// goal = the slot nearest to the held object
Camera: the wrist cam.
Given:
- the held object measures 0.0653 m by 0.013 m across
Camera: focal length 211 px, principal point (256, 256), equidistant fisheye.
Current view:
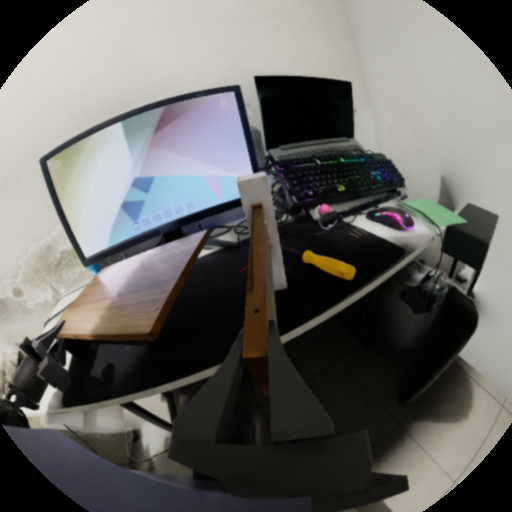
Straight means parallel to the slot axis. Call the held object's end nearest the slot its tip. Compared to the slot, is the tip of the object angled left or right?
Right.

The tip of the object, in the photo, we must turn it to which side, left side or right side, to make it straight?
left
